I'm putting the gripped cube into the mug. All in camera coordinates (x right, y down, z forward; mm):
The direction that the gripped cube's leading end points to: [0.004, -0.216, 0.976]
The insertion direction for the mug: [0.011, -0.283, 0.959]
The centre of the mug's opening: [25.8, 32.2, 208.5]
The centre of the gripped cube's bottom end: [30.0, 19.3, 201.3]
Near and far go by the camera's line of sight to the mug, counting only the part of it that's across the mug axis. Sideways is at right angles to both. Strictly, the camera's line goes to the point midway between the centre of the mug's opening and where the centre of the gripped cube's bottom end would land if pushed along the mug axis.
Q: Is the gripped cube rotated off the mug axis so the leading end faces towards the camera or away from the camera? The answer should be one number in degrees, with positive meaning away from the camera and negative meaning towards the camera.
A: 4
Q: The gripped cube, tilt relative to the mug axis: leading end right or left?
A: left
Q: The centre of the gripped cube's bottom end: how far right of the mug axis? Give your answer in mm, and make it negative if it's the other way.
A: 8
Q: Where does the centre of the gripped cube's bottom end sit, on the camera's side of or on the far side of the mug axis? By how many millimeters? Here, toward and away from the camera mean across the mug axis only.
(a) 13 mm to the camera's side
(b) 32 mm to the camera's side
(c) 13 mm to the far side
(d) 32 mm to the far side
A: a
